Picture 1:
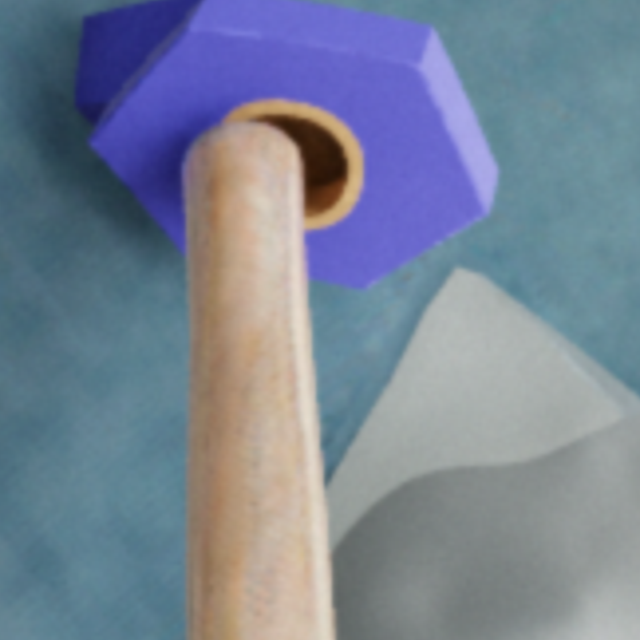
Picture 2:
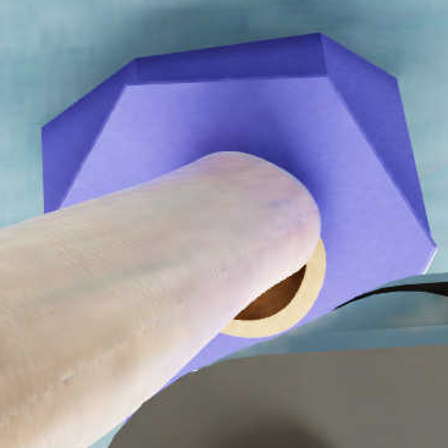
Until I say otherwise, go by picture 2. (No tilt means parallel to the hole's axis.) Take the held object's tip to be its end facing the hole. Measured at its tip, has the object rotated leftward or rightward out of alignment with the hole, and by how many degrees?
Rightward, 6°
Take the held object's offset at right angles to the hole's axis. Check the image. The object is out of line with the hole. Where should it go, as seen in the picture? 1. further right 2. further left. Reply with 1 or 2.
2
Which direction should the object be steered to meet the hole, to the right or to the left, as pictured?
It should be steered to the left.
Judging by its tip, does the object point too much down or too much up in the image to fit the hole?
up
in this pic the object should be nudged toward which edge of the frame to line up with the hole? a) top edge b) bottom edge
b
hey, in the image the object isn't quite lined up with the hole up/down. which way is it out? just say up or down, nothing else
up
